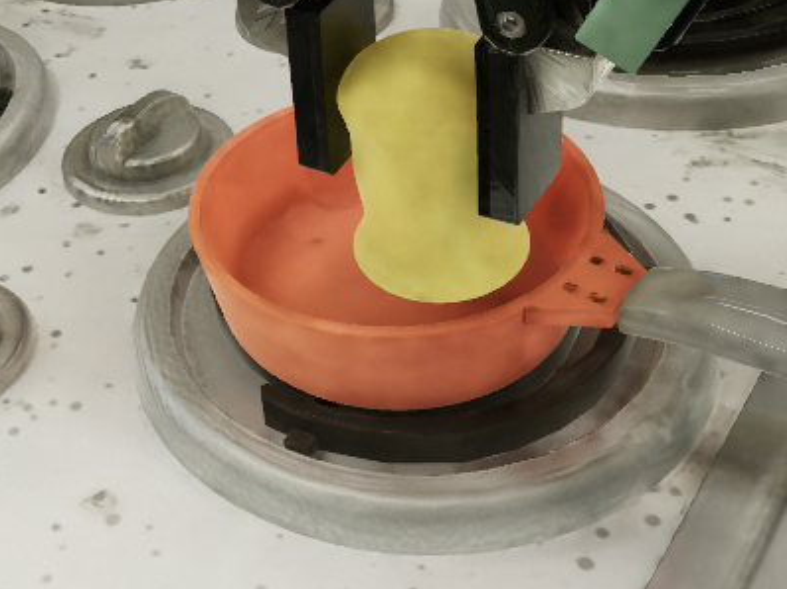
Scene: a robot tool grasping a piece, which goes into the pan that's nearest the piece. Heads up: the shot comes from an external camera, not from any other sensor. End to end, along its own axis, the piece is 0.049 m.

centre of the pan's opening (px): [387, 197]
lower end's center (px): [440, 243]
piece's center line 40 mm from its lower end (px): [426, 88]
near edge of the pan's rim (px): [391, 326]
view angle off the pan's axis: 53°
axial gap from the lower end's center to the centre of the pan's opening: 6.4 mm
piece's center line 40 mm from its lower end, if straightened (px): [432, 78]
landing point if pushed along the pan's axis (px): [441, 267]
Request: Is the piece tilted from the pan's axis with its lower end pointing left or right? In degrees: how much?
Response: right, 2°
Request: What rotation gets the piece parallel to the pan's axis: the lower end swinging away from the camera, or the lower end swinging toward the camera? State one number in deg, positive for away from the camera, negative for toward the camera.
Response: -4
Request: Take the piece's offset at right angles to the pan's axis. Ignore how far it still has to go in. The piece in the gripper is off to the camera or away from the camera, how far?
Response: To the camera, 24.2 mm.
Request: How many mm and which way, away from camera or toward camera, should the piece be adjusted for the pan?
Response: 24.2 mm away from the camera.
